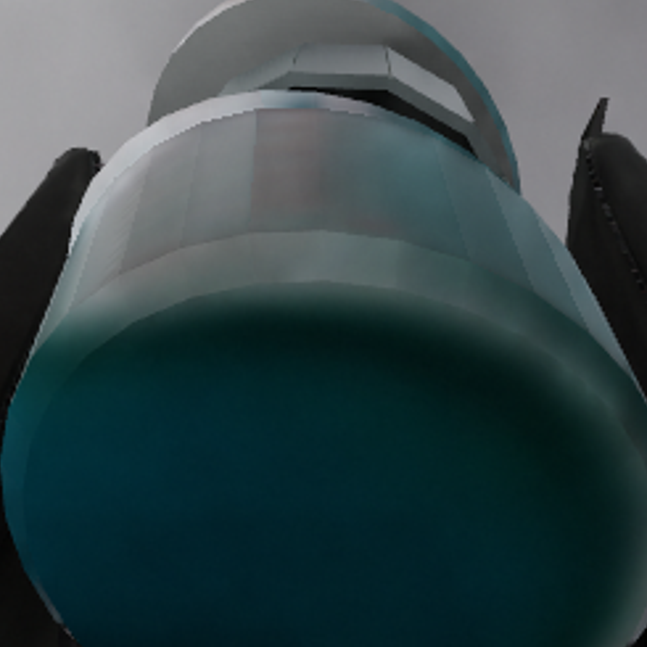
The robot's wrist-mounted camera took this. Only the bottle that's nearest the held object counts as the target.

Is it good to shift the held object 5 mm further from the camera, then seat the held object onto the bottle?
Not yet. That move goes the wrong way. Tilt the held object's tail end 10° nearer to the camera, pivoting on its leading end. Move the held object 5 mm nearer to the camera. Then slide it straight on.
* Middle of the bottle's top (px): [335, 251]
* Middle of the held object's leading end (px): [326, 361]
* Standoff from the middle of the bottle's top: 13 mm
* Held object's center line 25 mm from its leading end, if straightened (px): [313, 541]
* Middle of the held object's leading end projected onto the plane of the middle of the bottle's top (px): [330, 303]
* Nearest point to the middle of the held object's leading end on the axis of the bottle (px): [331, 303]
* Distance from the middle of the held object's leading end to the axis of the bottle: 5 mm
